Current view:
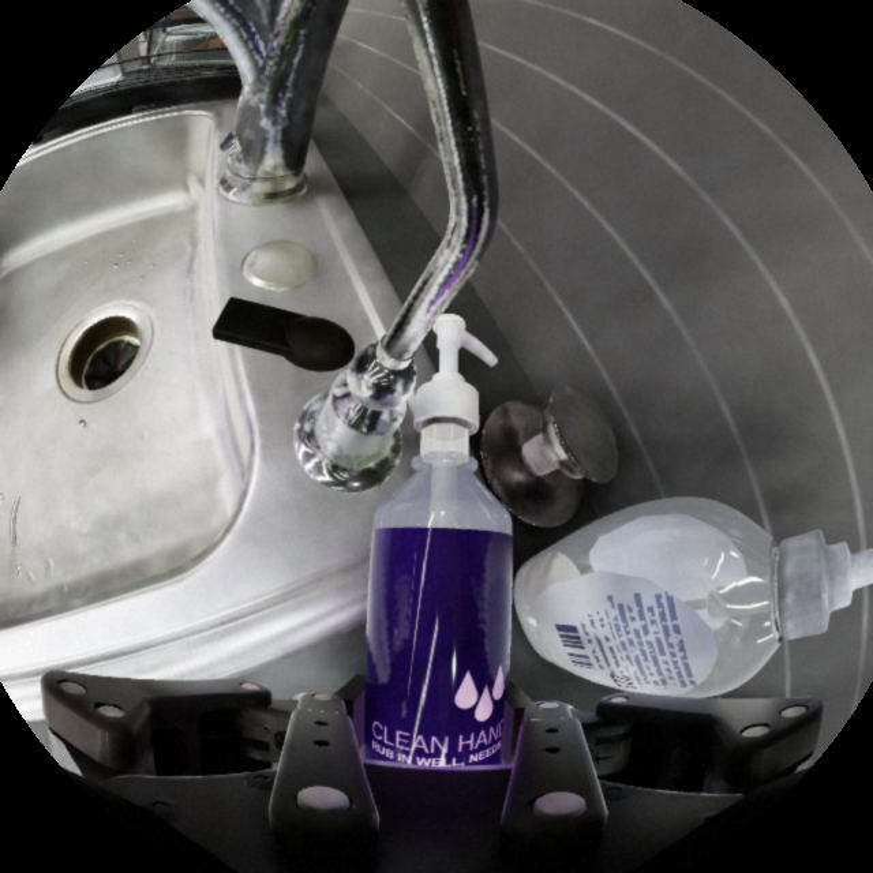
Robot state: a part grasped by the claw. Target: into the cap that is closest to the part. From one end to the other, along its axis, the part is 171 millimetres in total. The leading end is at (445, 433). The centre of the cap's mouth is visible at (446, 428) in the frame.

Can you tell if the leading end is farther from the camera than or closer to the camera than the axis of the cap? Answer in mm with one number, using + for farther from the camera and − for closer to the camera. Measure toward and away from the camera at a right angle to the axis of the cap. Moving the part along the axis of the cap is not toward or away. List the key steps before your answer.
Leading end at (445, 433), cap at (446, 428)
Gap along the axis ≈ 1.2 mm
Pushed straight in, it lands at (445, 430)
Its miss has a component of 2.4 px farther from the camera
Scale that way ≈ 1.05 px/mm
Offset = 2.4 / 1.05 = 2.3 mm
Answer: +2.3
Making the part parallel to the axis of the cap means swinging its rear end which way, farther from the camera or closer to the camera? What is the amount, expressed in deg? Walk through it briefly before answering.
If it were straight, the part would be seen about 68° from end-on
It's seen about 67° from end-on
Its rear end leans 68 - 67 = 1° closer to the camera, so its leading end points farther from the camera
Answer: Farther, 1°
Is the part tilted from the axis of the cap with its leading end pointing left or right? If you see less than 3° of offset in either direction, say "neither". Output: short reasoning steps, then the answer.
Leading end at (445, 433)
50 mm back along its center line: (440, 570)
If it were straight, that would be at (439, 570)
The difference has a component of 1.5 px right
At about 2.97 px/mm, that's 1.5 / 2.97 = 0.5 mm
Its rear end leans asin(0.5 / 50) = 1° that way, so its leading end points left
Answer: neither
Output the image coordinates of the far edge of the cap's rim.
(445, 438)
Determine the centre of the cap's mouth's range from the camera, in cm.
12.8 cm
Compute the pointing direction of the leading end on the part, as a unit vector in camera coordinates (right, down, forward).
[0.04, -0.92, 0.39]
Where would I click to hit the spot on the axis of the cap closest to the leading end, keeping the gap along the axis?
(446, 431)
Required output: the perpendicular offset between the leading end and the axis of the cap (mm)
2.3 mm
